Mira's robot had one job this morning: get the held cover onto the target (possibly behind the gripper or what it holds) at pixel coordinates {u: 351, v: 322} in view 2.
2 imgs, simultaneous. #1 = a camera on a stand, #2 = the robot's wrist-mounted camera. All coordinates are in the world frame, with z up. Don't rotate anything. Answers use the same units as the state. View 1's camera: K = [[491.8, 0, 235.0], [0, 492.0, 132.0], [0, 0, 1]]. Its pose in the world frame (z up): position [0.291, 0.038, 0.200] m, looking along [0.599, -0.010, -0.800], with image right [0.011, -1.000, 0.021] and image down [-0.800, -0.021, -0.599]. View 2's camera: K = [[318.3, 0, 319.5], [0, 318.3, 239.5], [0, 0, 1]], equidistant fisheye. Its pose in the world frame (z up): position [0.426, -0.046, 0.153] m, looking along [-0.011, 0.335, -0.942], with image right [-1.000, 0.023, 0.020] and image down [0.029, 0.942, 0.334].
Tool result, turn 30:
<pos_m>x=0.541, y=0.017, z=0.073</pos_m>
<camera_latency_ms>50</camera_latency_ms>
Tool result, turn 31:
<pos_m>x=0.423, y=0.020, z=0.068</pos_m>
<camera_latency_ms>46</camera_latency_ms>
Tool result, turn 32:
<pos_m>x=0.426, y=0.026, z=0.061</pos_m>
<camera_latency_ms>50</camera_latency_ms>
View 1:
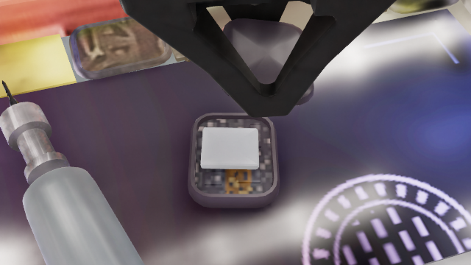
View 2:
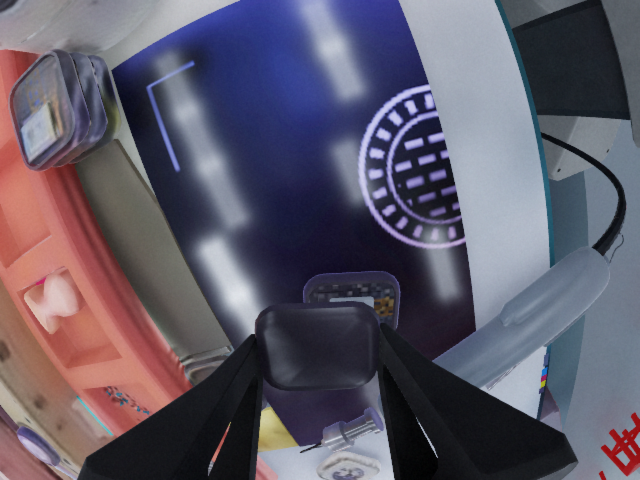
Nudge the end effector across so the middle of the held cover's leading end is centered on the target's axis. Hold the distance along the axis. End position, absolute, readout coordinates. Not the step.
x=0.410, y=0.039, z=0.061
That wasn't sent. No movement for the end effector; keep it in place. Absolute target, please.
x=0.426, y=0.026, z=0.061
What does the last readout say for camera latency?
50 ms
